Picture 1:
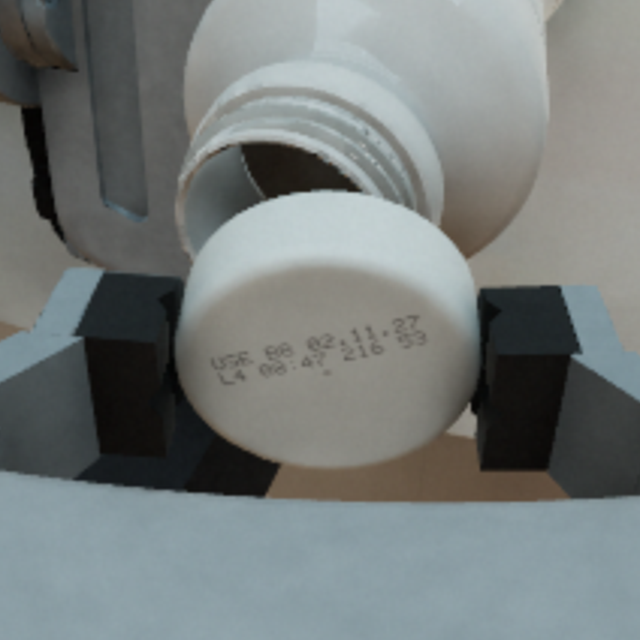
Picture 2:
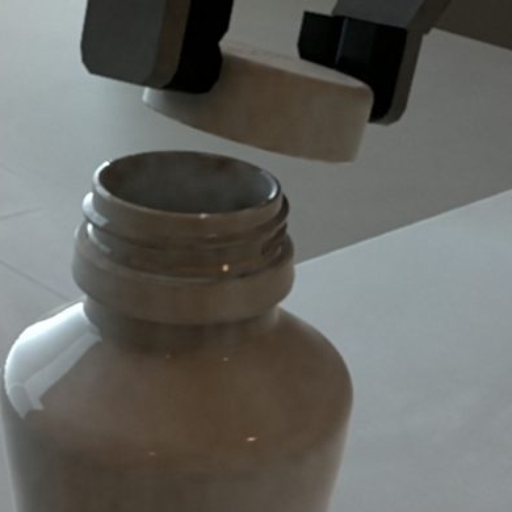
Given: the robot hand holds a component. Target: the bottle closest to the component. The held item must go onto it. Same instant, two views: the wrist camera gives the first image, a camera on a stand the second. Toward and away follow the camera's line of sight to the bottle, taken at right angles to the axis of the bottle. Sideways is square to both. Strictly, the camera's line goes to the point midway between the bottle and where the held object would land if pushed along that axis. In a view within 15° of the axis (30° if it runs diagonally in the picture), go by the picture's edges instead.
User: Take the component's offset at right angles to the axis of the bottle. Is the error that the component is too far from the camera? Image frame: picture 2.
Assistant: Yes

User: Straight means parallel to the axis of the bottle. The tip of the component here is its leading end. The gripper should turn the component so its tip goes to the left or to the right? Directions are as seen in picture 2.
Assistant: So the tip goes to the right.

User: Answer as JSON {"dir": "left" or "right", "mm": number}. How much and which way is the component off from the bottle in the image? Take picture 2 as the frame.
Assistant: {"dir": "right", "mm": 10}

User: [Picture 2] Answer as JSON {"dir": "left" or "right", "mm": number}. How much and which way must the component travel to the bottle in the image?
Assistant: {"dir": "left", "mm": 10}

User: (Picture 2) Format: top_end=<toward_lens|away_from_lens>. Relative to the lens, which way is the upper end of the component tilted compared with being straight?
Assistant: top_end=away_from_lens

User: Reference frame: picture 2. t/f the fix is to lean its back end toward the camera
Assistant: true
